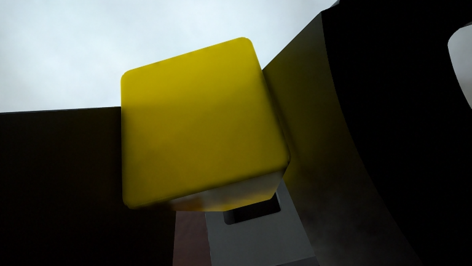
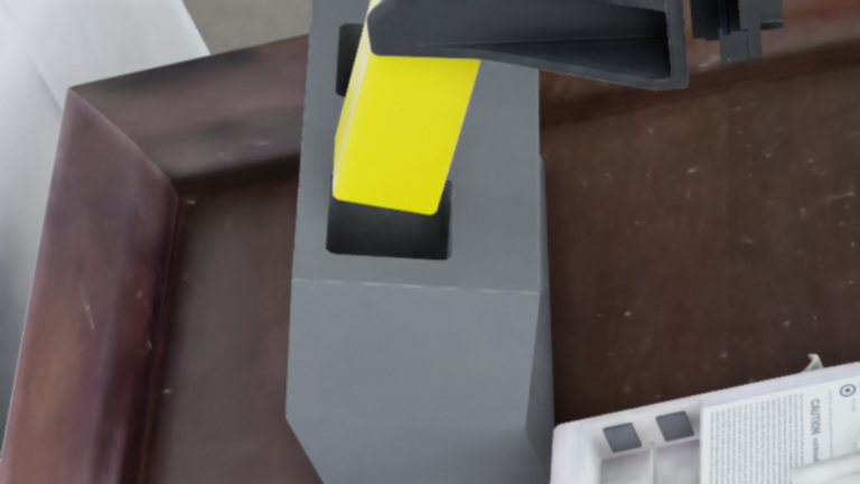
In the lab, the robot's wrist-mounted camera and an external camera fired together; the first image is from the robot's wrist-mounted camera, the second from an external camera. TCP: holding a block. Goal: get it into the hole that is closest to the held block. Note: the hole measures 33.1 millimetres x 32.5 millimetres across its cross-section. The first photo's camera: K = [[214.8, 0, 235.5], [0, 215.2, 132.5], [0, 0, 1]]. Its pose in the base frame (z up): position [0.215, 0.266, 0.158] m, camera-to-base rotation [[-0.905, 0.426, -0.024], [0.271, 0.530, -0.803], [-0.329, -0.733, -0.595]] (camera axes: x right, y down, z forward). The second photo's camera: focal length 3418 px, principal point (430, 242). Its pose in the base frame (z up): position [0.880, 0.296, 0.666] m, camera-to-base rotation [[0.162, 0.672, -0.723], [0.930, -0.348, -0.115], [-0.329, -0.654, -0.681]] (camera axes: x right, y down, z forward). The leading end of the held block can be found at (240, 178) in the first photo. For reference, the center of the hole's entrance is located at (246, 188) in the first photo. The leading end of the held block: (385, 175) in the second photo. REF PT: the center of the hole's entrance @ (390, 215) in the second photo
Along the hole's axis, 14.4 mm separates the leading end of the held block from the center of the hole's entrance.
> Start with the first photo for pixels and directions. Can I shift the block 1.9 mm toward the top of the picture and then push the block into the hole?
No. That move goes the wrong way. Tilt the block's back end 4° left and 8° toward the top of the picture, pivoting on its leading end. Move the block 1.9 mm toward the bottom of the picture. Then push it straight in.

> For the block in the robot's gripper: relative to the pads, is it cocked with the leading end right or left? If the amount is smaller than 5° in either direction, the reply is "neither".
neither
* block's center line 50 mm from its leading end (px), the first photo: (224, 152)
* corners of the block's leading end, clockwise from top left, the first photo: (210, 160), (258, 147), (273, 198), (221, 212)
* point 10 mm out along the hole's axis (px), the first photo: (243, 184)
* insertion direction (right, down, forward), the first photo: [0.20, 0.47, 0.86]
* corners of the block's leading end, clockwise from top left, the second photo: (334, 134), (436, 152), (436, 217), (331, 200)
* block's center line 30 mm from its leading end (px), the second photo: (407, 86)
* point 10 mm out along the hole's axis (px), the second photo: (392, 187)
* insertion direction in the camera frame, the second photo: [-0.06, 0.74, 0.67]
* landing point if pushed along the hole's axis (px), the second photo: (382, 216)
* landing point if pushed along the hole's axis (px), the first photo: (245, 185)
